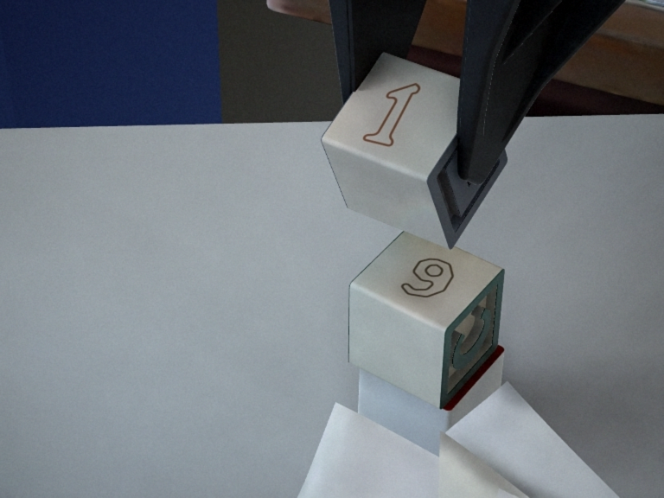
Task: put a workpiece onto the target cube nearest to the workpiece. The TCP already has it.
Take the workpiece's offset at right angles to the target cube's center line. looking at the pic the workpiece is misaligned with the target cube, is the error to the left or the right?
to the left
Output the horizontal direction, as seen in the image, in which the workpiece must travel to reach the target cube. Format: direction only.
right
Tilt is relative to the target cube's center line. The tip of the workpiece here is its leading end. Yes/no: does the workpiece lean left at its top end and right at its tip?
yes
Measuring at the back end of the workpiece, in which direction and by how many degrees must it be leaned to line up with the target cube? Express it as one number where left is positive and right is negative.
-12°
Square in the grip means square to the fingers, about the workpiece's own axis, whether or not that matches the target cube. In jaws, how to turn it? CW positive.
+2°
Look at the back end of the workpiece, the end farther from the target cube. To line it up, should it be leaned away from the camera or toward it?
Away
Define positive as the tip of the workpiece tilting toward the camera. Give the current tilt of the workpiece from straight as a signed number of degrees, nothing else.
-16
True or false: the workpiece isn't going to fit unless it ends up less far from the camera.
True
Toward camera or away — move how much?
0.9 mm toward the camera.
